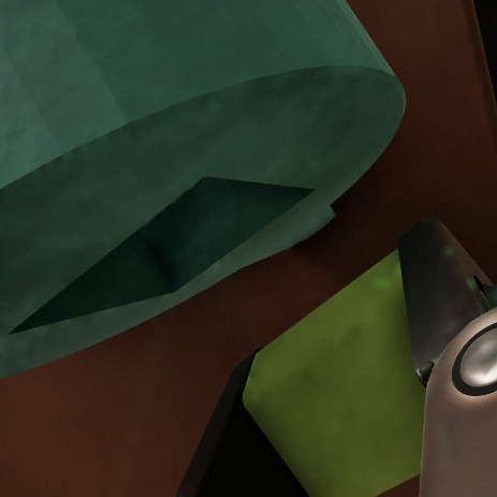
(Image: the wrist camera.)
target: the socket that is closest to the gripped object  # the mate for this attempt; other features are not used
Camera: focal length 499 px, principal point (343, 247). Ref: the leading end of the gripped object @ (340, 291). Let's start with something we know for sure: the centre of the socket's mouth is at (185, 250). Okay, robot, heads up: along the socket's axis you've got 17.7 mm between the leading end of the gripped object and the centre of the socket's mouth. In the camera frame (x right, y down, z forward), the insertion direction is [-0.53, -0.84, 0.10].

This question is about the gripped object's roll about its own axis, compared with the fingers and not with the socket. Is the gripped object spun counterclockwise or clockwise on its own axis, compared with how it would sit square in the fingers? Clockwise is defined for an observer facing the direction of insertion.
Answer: Counterclockwise

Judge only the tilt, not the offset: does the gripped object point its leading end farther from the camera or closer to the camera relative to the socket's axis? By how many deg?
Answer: 1 deg closer

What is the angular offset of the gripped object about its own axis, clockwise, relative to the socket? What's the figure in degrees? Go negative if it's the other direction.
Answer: -6

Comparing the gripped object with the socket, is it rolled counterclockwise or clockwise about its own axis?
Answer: Counterclockwise

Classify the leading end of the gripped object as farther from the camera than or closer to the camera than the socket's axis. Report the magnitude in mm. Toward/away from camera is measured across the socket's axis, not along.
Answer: 0.8 mm farther
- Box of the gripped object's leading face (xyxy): [235, 227, 427, 368]
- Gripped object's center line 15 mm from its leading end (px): (398, 369)
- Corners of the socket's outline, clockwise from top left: (5, 335), (204, 176), (316, 189), (174, 292)
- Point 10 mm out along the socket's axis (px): (218, 306)
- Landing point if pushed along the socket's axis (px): (282, 196)
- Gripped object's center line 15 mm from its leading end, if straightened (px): (392, 374)
